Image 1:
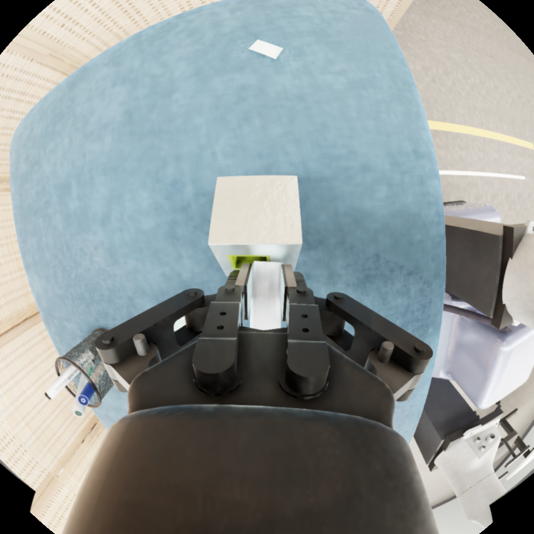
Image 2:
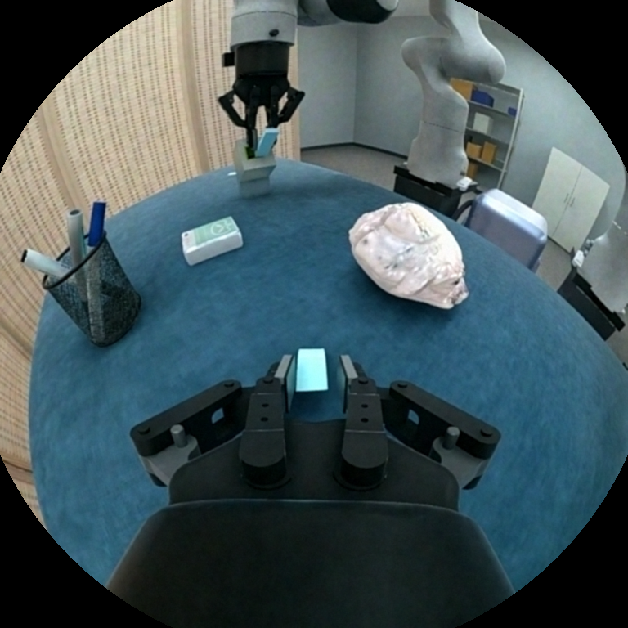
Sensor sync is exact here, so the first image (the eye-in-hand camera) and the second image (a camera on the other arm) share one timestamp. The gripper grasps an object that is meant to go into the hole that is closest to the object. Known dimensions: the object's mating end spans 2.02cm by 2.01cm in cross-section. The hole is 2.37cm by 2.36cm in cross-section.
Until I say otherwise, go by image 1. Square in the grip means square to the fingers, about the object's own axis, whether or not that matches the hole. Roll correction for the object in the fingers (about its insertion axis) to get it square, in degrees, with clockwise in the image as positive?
-8.7°
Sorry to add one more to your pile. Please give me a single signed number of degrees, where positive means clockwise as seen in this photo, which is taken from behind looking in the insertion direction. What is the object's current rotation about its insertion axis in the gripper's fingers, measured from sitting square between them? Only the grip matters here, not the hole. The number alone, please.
8.7
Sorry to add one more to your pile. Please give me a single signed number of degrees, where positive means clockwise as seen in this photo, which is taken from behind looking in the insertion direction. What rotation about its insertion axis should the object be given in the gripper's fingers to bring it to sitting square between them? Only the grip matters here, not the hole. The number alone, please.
-8.7
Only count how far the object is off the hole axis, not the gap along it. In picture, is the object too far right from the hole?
Yes
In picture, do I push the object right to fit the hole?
No
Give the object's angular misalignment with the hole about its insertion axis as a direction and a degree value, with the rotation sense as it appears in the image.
clockwise 9.4 deg
